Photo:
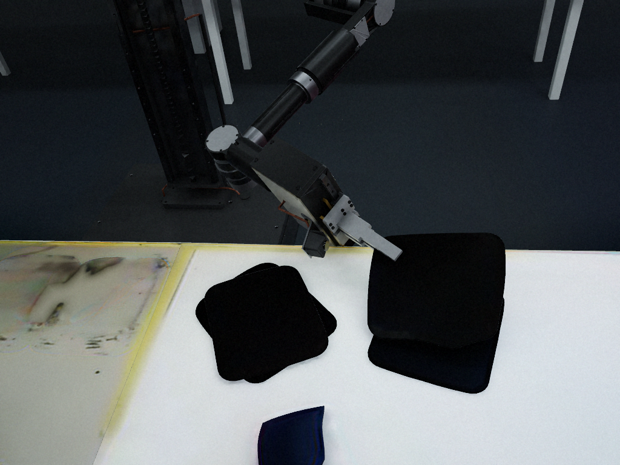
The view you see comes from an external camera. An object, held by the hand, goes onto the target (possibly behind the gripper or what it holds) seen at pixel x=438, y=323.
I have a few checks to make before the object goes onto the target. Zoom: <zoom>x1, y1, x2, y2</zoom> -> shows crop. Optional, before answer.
<zoom>280, 150, 540, 410</zoom>
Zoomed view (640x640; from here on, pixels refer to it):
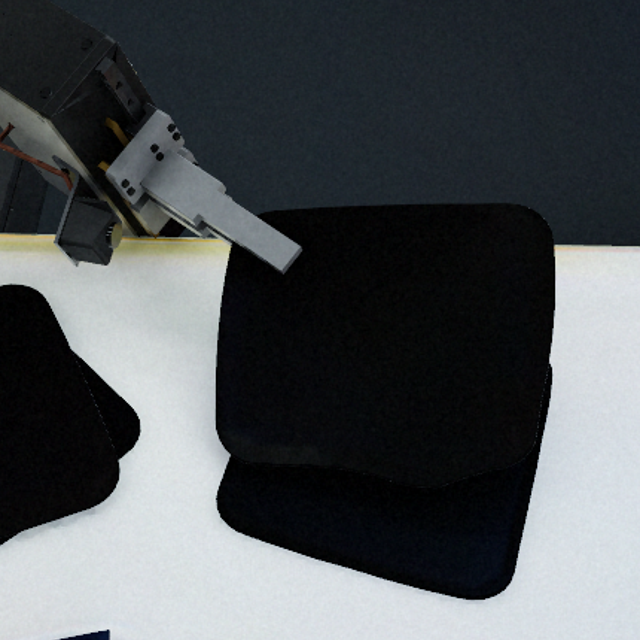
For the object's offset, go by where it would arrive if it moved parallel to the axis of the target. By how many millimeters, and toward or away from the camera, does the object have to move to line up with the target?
18.0 mm toward the camera.
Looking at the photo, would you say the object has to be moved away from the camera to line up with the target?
No
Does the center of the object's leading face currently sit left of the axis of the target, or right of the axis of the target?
Left
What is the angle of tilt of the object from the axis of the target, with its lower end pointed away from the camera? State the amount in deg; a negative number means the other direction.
24
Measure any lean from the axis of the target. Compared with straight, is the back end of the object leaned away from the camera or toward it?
Toward the camera
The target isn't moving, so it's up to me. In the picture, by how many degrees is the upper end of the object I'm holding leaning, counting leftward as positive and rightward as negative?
10°
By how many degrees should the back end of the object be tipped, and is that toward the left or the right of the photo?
10°, toward the right.
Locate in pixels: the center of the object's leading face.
(378, 338)
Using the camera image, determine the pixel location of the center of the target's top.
(391, 427)
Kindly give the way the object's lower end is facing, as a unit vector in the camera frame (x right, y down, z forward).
[0.35, 0.42, 0.84]
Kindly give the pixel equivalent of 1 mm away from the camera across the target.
1.9
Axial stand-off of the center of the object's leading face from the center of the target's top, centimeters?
3.30 cm
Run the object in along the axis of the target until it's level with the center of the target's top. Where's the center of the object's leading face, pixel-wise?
(372, 390)
